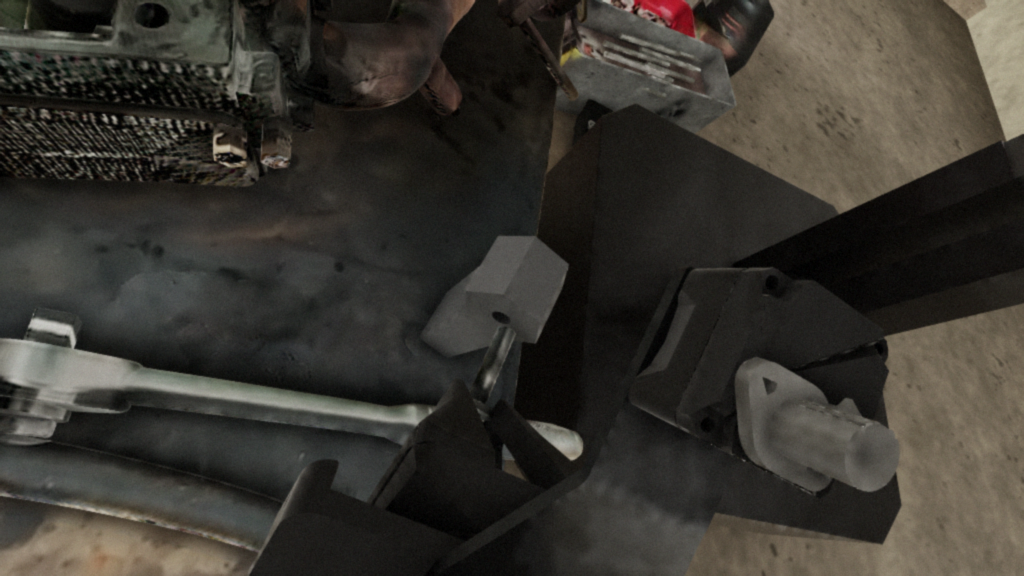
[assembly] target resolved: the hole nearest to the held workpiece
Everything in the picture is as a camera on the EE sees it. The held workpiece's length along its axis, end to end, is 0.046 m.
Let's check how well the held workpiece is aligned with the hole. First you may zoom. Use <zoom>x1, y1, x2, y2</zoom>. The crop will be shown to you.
<zoom>440, 310, 570, 440</zoom>
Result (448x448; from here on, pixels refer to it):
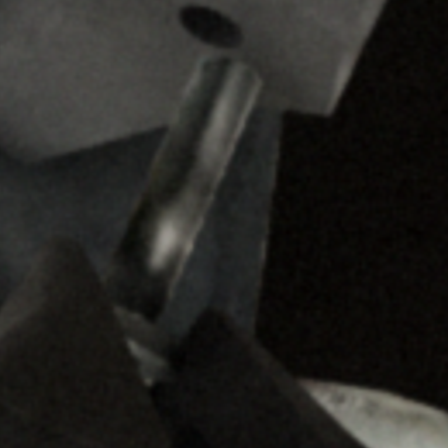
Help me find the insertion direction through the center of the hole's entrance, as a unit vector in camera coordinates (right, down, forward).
[0.41, -0.76, 0.51]
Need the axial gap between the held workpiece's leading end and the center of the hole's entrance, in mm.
4 mm
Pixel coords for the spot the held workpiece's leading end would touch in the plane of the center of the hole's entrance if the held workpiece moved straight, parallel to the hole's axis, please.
[245, 43]
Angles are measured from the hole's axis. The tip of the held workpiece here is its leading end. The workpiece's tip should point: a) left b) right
b
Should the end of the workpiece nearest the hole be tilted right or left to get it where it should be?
right
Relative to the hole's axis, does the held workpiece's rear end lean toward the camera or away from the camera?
away
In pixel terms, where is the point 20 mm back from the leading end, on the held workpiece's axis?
[166, 218]
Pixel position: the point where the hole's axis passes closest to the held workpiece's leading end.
[197, 53]
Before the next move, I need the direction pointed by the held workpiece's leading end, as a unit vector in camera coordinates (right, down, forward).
[0.37, -0.82, 0.44]
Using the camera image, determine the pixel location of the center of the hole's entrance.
[211, 27]
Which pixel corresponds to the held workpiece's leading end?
[231, 69]
